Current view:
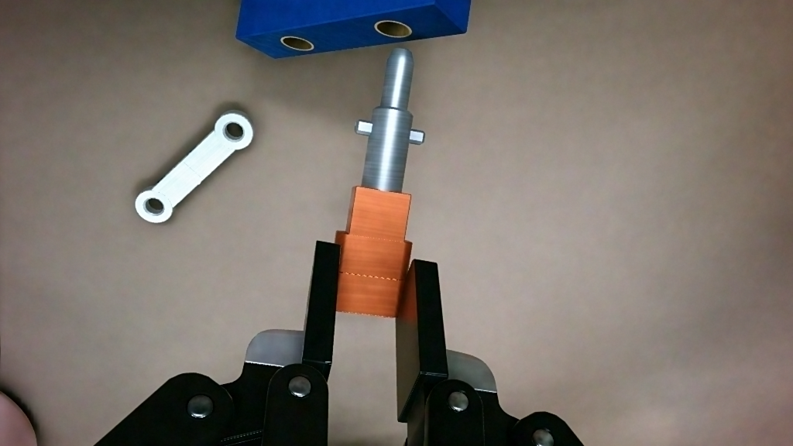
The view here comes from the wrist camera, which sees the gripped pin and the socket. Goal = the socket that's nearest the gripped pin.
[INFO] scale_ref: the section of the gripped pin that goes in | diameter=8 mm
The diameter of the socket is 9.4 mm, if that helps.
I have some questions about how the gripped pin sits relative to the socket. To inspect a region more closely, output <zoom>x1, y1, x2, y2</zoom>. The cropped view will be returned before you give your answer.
<zoom>330, 10, 480, 160</zoom>
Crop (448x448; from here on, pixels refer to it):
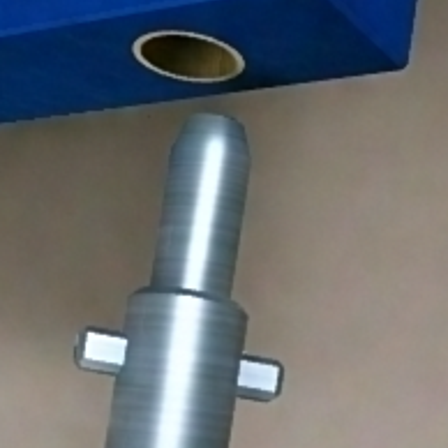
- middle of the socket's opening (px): (188, 57)
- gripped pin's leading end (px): (216, 120)
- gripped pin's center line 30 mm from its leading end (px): (169, 426)
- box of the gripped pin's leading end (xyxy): [183, 109, 249, 132]
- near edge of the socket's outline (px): (191, 36)
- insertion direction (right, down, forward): [0.15, -0.99, 0.07]
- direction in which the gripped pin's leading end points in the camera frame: [0.15, -0.99, -0.02]
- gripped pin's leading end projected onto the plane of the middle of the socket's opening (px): (224, 68)
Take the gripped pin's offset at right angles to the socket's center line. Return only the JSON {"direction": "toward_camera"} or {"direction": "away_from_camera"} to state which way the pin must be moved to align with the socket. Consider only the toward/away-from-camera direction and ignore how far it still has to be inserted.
{"direction": "toward_camera"}
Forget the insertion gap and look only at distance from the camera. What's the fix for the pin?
Move it toward the camera.
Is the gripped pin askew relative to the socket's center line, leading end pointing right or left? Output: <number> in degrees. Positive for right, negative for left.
0
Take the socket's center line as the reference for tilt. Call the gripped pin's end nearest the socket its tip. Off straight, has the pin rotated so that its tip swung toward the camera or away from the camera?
Toward the camera
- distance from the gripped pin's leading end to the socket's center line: 0.38 cm
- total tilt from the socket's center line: 5°
